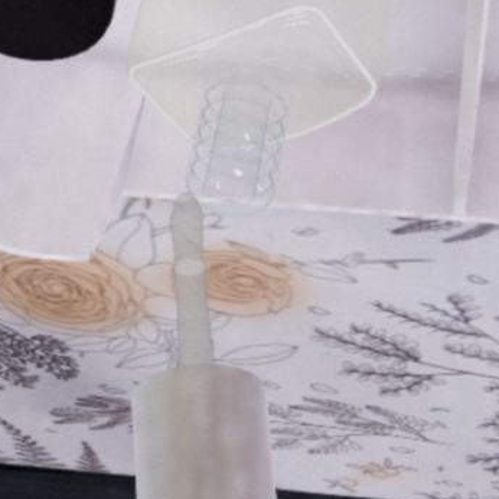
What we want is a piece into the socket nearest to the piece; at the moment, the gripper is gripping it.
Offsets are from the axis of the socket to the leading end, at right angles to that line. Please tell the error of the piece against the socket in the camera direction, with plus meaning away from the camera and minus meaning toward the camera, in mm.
-3 mm
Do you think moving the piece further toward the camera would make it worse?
Yes
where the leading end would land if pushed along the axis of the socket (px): (190, 167)
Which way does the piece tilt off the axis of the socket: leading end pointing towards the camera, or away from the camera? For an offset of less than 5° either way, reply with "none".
none
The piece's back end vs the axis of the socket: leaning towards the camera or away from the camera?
towards
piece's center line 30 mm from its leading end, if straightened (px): (138, 417)
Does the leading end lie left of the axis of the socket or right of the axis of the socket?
left
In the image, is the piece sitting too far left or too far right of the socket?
Left
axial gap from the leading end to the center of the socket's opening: 4 mm
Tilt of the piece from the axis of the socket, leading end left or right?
left
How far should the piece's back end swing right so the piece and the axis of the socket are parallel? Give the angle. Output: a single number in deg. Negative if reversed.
-13.4
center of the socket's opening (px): (228, 193)
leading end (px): (184, 197)
